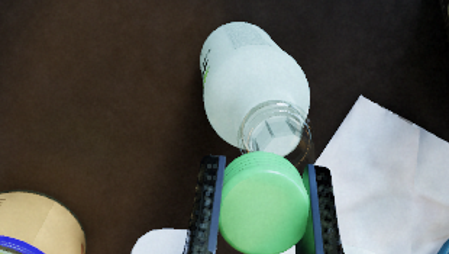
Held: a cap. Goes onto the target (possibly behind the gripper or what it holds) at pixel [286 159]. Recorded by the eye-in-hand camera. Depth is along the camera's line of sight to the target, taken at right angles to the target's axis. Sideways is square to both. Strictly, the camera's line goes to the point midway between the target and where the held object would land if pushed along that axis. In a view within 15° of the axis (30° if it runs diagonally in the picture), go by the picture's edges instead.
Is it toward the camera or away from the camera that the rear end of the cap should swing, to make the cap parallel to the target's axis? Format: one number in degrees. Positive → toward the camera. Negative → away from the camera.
-9
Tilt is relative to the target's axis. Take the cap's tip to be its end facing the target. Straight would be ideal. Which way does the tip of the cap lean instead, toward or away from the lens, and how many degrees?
Away from the lens, 9°
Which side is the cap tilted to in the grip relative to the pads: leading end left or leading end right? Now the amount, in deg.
0°
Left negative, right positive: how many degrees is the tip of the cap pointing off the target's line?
2°
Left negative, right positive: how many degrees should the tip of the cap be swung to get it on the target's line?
-2°
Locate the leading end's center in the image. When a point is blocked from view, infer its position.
[260, 191]
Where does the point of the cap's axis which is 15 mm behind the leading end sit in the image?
[262, 210]
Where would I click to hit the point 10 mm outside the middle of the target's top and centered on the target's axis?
[292, 172]
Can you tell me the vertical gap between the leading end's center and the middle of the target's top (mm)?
14.7 mm
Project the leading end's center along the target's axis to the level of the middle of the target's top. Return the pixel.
[253, 170]
